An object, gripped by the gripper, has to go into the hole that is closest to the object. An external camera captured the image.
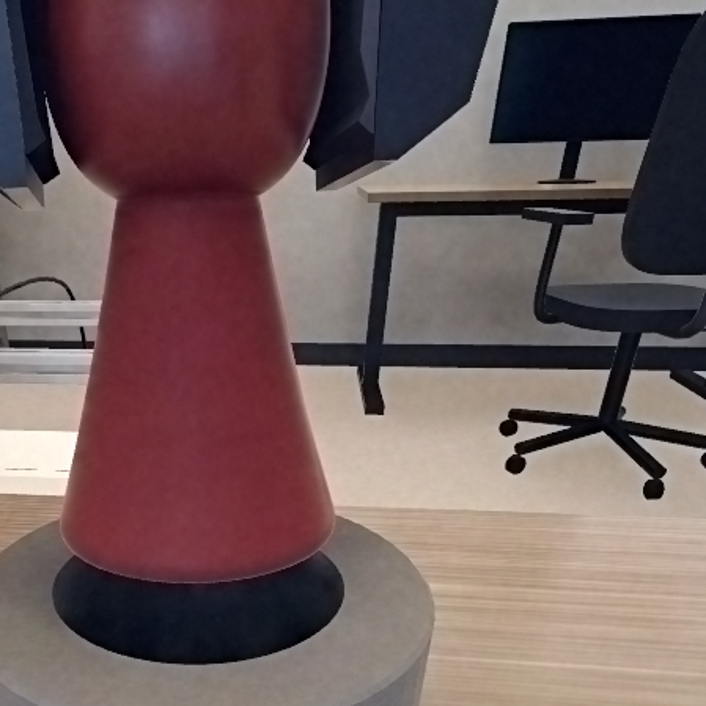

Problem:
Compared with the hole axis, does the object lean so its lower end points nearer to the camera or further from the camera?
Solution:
Nearer
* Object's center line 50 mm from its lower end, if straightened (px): [191, 113]

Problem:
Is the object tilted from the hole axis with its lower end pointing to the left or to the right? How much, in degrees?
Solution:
Right, 0.5°
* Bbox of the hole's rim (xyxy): [52, 519, 343, 664]
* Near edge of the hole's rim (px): [198, 664]

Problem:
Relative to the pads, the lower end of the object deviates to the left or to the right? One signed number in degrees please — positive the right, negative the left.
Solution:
-1.0
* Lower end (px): [197, 530]
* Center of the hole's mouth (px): [197, 580]
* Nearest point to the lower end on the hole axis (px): [196, 530]
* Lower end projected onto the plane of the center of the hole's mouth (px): [198, 580]
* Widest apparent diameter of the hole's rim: 292 px
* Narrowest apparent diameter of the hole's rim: 144 px
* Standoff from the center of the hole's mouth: 8 mm
